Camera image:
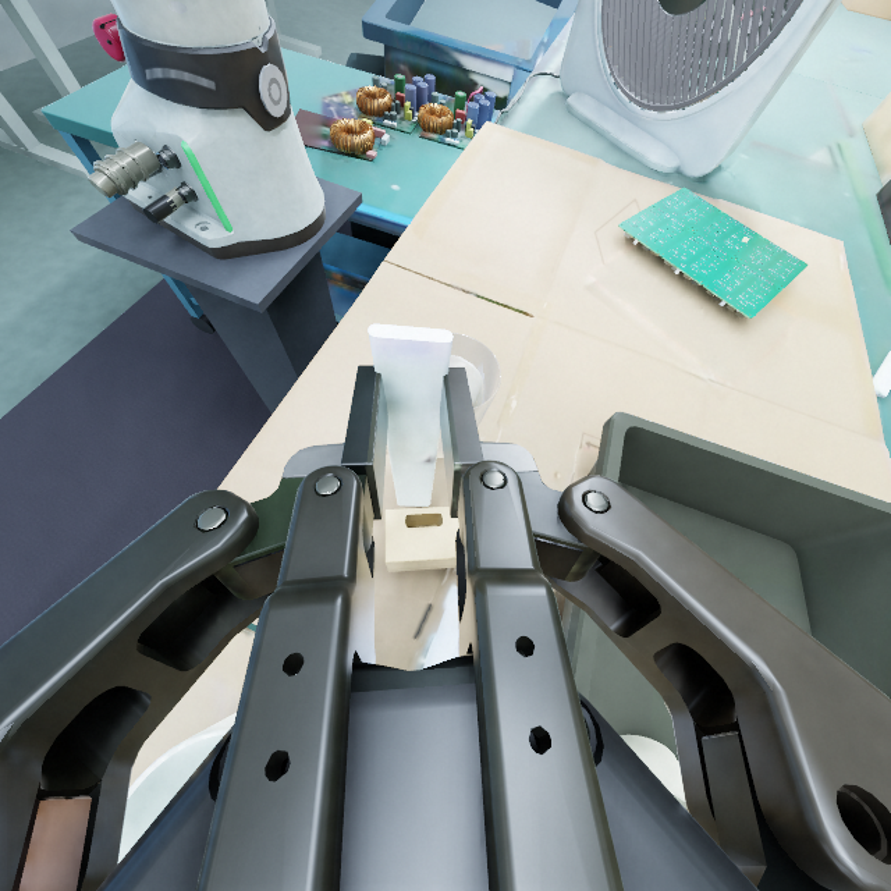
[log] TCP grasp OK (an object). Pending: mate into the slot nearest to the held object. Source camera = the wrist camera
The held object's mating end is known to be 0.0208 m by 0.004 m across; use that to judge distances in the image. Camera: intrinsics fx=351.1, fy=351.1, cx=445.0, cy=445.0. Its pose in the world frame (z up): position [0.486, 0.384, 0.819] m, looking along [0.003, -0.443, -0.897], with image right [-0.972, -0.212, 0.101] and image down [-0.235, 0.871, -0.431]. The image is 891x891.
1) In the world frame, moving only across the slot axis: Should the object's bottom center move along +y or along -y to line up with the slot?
+y

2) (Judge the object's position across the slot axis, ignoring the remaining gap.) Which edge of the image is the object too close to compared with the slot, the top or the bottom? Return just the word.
top

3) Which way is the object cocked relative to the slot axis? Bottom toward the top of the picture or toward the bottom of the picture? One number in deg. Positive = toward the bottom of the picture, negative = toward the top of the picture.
-1

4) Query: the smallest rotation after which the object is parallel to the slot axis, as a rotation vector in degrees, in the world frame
[1, -1, 0]

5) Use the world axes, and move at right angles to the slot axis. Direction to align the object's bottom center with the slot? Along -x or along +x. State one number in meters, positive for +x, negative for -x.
-0.008

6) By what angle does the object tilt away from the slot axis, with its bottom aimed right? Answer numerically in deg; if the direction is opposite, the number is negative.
1

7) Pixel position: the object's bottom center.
[413, 503]

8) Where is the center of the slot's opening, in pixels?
[424, 520]

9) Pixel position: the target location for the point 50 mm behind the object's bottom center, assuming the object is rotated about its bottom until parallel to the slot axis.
[415, 474]

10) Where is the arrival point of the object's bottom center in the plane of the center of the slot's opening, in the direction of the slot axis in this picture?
[413, 514]

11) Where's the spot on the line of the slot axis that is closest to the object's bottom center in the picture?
[426, 509]
